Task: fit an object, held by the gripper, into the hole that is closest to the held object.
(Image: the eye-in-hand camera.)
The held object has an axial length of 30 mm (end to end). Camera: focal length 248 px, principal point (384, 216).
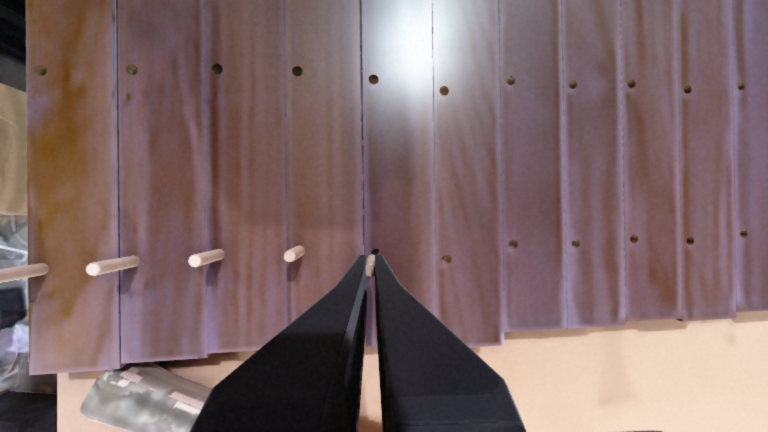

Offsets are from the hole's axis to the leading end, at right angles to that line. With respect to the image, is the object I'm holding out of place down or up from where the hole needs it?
down
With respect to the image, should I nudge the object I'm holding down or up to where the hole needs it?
up
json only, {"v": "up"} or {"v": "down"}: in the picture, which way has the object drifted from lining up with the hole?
{"v": "down"}
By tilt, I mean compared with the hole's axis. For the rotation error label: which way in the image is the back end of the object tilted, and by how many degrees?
Left, 4°
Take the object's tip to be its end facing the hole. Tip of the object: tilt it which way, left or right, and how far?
4° to the left
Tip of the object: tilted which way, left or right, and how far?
4° to the right
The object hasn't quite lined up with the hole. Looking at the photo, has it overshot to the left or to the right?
It has overshot to the left.
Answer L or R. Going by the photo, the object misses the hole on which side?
L
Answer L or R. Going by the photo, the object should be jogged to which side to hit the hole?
R
